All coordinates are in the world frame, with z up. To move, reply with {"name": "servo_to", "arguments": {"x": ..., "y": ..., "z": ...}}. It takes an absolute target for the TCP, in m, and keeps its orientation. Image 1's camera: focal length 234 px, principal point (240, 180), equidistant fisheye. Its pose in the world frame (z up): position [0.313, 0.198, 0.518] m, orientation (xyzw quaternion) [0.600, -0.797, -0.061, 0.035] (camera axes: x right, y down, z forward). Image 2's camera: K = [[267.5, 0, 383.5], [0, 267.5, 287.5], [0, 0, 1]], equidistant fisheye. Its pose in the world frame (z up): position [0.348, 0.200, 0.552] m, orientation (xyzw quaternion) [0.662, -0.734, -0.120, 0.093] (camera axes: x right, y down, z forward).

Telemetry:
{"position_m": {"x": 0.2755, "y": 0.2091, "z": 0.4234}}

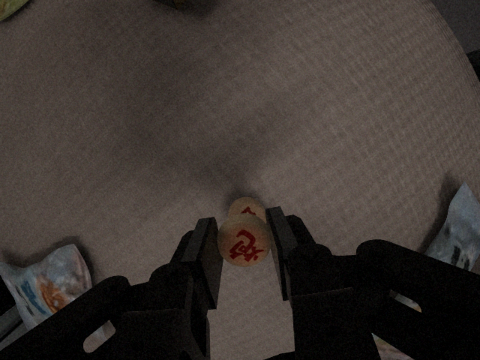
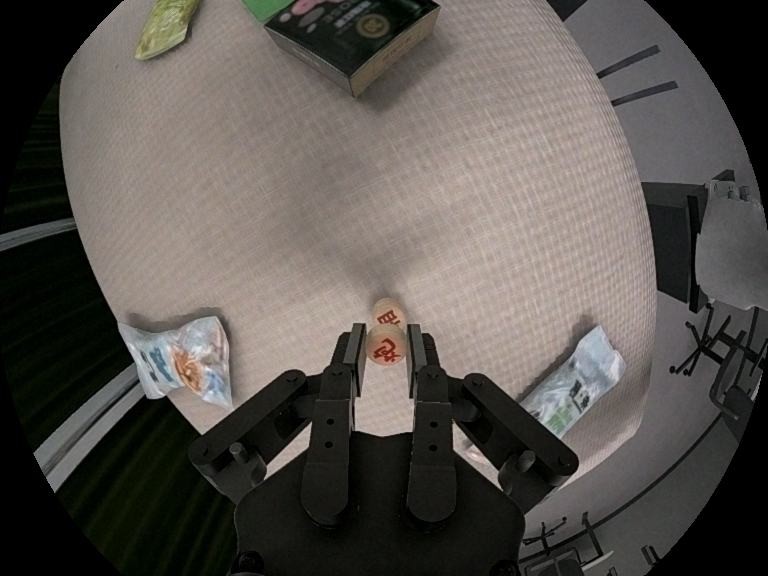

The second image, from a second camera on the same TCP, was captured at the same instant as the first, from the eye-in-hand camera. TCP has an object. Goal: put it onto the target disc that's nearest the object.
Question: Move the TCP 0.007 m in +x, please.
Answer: {"name": "servo_to", "arguments": {"x": 0.2825, "y": 0.2091, "z": 0.4234}}
